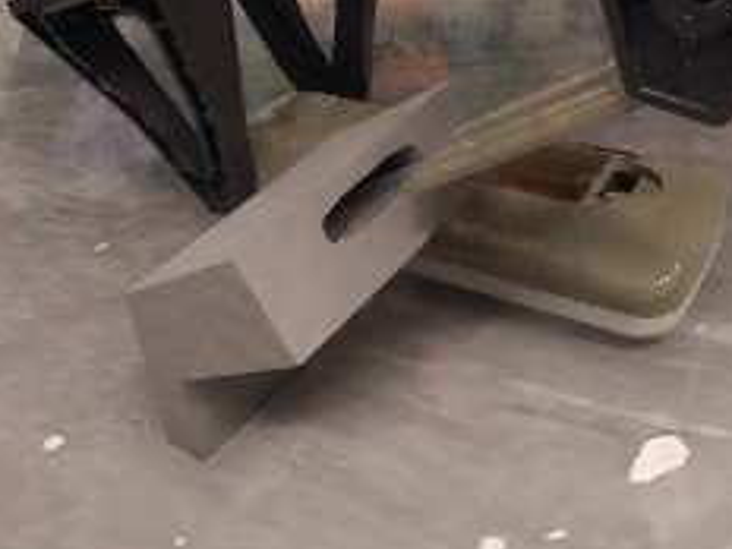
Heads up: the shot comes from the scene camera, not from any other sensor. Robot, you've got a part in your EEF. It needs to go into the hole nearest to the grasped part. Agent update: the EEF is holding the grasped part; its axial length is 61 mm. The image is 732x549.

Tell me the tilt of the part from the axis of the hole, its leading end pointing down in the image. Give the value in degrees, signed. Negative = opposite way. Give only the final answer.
0

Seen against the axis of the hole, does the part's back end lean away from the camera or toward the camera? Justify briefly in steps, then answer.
If it were straight, the part would be seen about 49° from end-on
It's seen about 53° from end-on
Its back end leans 53 - 49 = 4° away from the camera, so its leading end points toward the camera
So: Away

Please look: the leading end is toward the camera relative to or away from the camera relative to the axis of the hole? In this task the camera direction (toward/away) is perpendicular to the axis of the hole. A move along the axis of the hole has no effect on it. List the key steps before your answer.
Leading end at [432, 160], hole at [375, 191]
Gap along the axis ≈ 4.5 mm
Pushed straight in, it lands at [413, 168]
Its miss has a component of 43.9 px away from the camera
Scale that way ≈ 4.13 px/mm
Offset = 43.9 / 4.13 = 10.6 mm
So: Away
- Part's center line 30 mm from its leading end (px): [579, 101]
